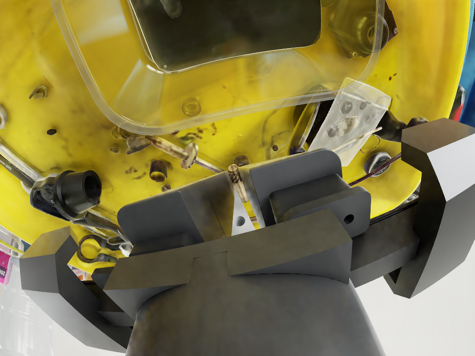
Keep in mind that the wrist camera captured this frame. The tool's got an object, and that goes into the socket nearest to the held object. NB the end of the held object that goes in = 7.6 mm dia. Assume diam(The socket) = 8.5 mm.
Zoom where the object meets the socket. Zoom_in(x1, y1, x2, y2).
zoom_in(190, 170, 290, 270)
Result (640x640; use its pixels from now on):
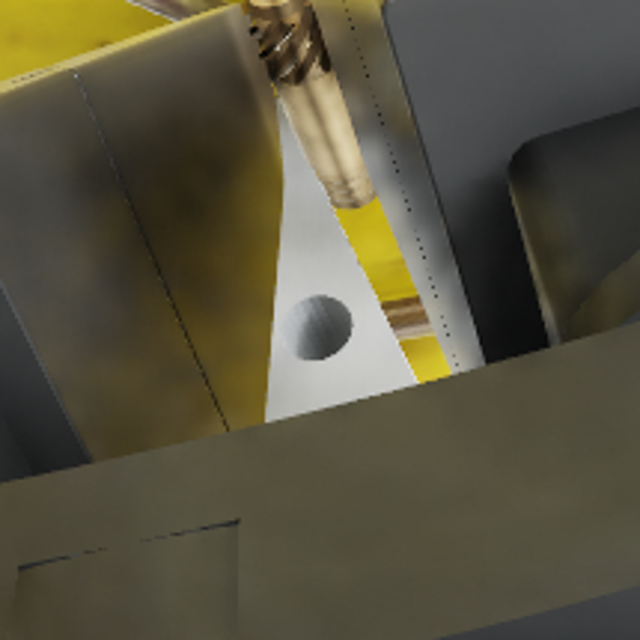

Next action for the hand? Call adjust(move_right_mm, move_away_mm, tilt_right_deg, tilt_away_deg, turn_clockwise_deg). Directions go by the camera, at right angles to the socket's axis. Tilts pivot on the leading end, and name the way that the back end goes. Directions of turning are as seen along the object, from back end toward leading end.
adjust(-10.3, -8.7, 0, -4, 0)

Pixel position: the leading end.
[353, 185]

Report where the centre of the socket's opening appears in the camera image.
[316, 327]

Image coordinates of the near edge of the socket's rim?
[329, 357]

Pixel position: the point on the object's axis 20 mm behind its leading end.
[308, 71]

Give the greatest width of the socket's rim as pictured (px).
74

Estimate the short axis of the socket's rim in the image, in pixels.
64

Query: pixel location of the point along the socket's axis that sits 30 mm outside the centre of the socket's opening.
[247, 189]

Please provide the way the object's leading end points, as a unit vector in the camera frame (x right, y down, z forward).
[0.25, 0.65, 0.71]

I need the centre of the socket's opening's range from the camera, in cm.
16.0 cm

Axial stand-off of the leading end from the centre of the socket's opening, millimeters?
11 mm

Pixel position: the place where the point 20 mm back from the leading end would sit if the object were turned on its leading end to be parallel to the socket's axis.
[312, 79]

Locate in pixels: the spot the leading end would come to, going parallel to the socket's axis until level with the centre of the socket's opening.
[371, 234]
